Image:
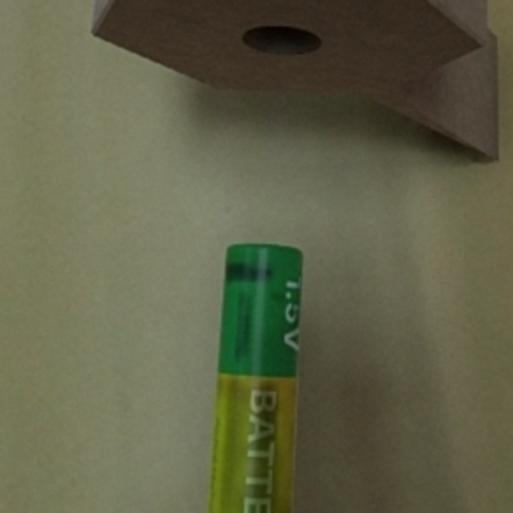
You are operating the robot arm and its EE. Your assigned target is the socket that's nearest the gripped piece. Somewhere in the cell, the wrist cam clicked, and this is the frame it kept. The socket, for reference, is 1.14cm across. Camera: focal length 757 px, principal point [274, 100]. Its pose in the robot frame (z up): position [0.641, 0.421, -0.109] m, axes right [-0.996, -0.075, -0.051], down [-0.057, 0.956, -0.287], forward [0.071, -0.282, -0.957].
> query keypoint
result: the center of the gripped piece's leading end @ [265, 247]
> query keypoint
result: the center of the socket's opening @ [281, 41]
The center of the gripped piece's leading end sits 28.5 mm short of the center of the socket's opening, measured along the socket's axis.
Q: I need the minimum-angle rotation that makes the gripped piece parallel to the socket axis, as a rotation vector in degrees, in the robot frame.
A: [-1, 0, -1]
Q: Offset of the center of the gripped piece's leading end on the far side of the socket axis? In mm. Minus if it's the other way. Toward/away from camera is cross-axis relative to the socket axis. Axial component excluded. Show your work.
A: Leading end at [265, 247], socket at [281, 41]
Gap along the axis ≈ 28.5 mm
Pushed straight in, it lands at [280, 48]
Its miss has a component of 7.1 px away from the camera
Scale that way ≈ 2.47 px/mm
Offset = 7.1 / 2.47 = 2.9 mm
Final answer: +2.9
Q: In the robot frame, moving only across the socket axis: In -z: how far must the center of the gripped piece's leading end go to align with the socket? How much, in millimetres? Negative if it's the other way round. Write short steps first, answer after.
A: Move right ≈ 0.1 mm, along [-1.00, 0.00, -0.07]
Move away from the camera ≈ -2.9 mm, along [0.07, 0.00, -1.00]
z: 0.1 × -0.07 + -2.9 × -1.0 = 2.9 mm
Final answer: -2.9
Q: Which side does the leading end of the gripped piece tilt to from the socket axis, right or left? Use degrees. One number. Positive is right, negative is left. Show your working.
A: Leading end at [265, 247]
30 mm back along its center line: [250, 495]
If it were straight, that would be at [245, 494]
The difference has a component of 5.1 px right
At about 8.17 px/mm, that's 5.1 / 8.17 = 0.6 mm
Its back end leans asin(0.6 / 30) = 1° that way, so its leading end points left
Final answer: -1
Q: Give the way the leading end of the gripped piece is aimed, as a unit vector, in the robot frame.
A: [0.02, -1.00, -0.02]
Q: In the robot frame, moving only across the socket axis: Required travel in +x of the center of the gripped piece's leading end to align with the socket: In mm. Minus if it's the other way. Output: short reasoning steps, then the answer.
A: Move right ≈ 0.1 mm, along [-1.00, 0.00, -0.07]
Move away from the camera ≈ -2.9 mm, along [0.07, 0.00, -1.00]
x: 0.1 × -1.0 + -2.9 × 0.07 = -0.3 mm
Final answer: -0.3
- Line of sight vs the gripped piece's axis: 83°
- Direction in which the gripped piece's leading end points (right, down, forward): [0.05, -0.95, 0.30]
